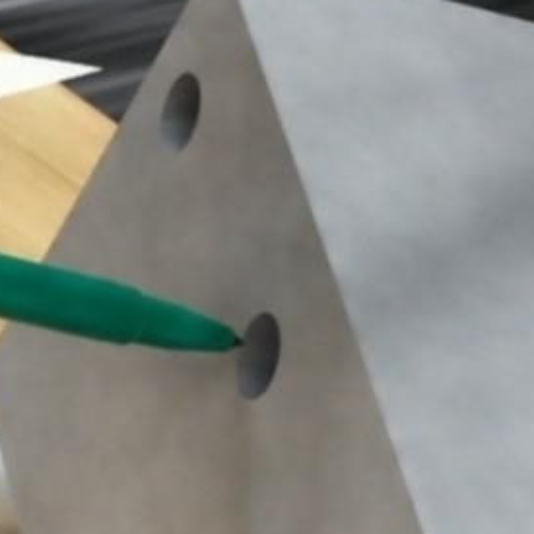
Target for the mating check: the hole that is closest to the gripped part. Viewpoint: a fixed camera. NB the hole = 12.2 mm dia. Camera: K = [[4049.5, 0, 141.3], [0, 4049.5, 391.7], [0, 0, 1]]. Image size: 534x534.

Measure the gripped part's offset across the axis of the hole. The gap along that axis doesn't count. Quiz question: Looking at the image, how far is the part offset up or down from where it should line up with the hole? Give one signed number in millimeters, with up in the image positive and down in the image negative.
+1.3 mm
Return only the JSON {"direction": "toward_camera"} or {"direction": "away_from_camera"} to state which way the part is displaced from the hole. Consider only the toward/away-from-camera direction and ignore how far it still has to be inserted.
{"direction": "away_from_camera"}
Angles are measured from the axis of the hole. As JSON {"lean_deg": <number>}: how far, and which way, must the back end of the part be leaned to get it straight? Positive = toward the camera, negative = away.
{"lean_deg": -14}
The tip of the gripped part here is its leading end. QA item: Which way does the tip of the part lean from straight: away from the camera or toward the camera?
The tip leans 14° away from the camera.
